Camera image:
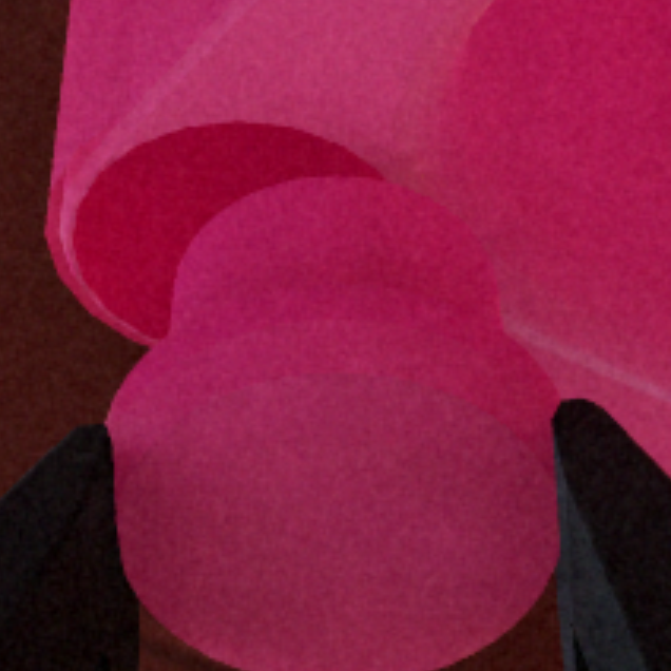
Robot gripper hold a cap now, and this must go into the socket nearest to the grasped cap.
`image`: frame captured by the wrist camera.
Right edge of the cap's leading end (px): (498, 302)
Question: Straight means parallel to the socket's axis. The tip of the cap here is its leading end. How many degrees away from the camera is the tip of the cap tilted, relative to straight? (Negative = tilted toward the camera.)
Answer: 5°
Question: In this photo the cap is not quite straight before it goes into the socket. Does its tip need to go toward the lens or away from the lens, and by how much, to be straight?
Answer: Toward the lens, 5°
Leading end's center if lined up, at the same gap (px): (240, 323)
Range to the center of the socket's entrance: 18.1 cm
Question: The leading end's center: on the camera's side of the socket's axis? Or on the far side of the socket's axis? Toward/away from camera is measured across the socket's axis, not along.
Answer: Camera's side
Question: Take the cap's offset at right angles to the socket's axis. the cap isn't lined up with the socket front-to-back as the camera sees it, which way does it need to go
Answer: back, away from the camera
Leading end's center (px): (335, 301)
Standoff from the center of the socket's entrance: 7 mm
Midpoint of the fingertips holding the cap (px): (340, 497)
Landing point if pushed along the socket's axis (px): (334, 221)
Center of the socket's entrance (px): (241, 243)
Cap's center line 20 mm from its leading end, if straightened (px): (339, 556)
